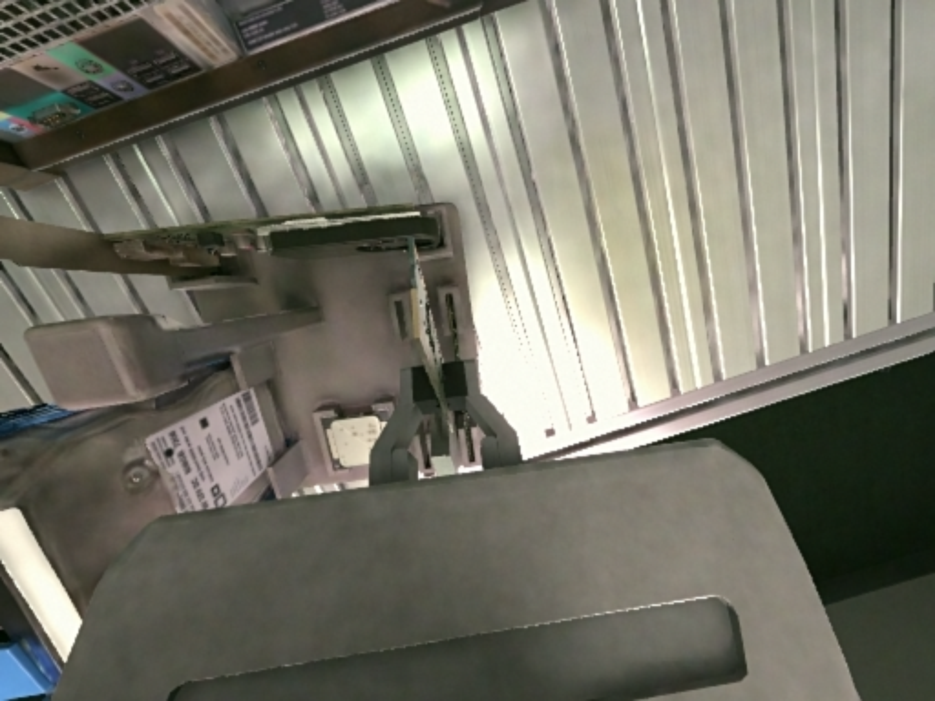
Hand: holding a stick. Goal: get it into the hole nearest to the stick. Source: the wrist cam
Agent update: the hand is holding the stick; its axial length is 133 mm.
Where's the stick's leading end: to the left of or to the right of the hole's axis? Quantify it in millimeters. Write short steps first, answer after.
Leading end at (450, 408), hole at (438, 416)
Gap along the axis ≈ 5.2 mm
Pushed straight in, it lands at (451, 412)
Its miss has a component of 13.3 px right
Scale that way ≈ 1.51 px/mm
Offset = 13.3 / 1.51 = 8.8 mm
Final answer: Right, 8.8 mm
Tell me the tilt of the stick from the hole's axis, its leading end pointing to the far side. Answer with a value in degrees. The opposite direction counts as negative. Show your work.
Leading end at (450, 408)
50 mm back along its center line: (443, 386)
If it were straight, that would be at (437, 360)
The difference has a component of 23.5 px to the near side
At about 1.52 px/mm, that's 23.5 / 1.52 = 15.5 mm
Its rear end leans asin(15.5 / 50) = 18° that way, so its leading end points to the far side
Final answer: 18
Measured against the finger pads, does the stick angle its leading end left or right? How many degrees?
0°
